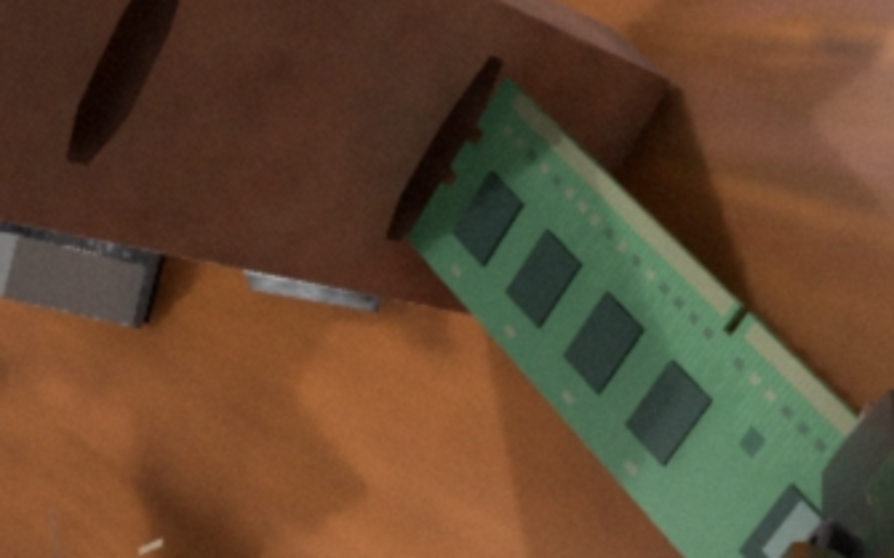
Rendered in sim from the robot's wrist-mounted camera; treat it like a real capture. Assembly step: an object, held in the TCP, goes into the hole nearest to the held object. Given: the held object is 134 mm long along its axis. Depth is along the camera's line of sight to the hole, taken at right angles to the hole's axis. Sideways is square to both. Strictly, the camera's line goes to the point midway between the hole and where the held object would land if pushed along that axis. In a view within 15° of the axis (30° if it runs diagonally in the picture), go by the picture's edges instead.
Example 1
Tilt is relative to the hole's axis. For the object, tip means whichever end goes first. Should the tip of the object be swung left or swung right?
It should be swung right.
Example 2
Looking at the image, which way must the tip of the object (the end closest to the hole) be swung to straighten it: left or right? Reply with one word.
right
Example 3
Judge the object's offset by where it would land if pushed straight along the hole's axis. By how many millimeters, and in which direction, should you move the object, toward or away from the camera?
2 mm toward the camera
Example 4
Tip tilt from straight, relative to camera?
9° toward the camera.
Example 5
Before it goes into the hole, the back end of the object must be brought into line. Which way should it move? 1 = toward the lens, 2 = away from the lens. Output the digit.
1
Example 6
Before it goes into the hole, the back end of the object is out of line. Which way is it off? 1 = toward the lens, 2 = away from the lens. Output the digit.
2
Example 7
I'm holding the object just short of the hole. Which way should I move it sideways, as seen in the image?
Left.
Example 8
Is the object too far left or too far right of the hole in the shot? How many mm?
Right, 1 mm
